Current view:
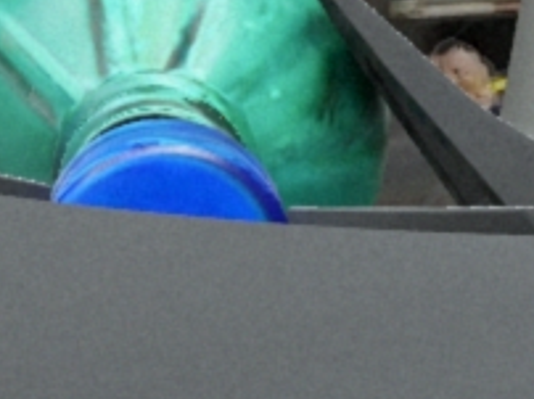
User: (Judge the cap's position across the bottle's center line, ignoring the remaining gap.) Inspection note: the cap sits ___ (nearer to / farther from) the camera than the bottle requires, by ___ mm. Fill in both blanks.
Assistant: Farther from, 4.6 mm
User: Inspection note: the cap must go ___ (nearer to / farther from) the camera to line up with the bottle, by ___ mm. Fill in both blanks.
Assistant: Nearer to, 4.6 mm
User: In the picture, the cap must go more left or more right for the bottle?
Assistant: More left
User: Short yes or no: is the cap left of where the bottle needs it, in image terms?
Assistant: No
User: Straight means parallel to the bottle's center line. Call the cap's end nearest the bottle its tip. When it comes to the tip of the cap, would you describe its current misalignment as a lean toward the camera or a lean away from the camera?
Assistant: Away
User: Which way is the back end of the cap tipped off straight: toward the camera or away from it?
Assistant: The back end is tipped toward the camera.
